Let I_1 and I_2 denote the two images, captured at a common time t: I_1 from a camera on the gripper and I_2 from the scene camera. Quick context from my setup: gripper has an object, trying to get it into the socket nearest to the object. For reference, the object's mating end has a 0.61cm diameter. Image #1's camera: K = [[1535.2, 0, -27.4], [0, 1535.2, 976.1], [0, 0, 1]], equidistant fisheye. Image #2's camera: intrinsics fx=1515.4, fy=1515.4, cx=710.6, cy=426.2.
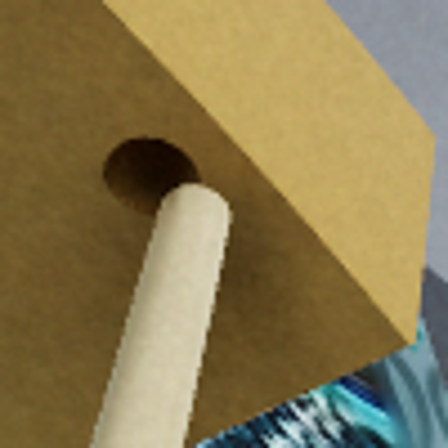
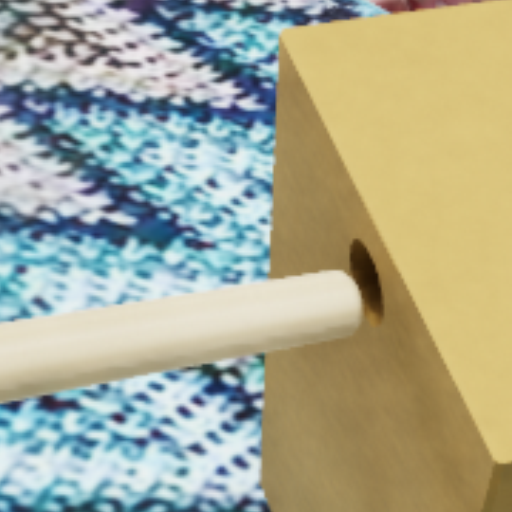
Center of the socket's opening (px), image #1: (151, 177)
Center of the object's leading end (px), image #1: (196, 208)
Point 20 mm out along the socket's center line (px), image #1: (105, 310)
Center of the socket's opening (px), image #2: (366, 283)
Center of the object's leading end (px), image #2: (354, 301)
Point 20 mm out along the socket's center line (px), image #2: (146, 331)
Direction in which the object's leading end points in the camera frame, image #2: [0.84, -0.21, 0.50]
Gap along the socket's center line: 0.27 cm
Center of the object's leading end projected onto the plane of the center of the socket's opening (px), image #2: (383, 294)
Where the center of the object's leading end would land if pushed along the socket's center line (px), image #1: (201, 192)
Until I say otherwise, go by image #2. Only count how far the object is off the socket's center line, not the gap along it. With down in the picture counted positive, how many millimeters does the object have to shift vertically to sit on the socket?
-1.3 mm
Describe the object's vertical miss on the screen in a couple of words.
Too far down
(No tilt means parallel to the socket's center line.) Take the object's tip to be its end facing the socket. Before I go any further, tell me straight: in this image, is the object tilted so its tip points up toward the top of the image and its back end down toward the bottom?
No
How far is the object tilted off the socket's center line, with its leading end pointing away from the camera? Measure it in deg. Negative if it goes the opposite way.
2
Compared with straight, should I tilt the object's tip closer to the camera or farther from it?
Closer to the camera.
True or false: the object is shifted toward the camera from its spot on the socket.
True
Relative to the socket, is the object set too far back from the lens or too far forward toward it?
Too far forward toward the lens, 4.3 mm.
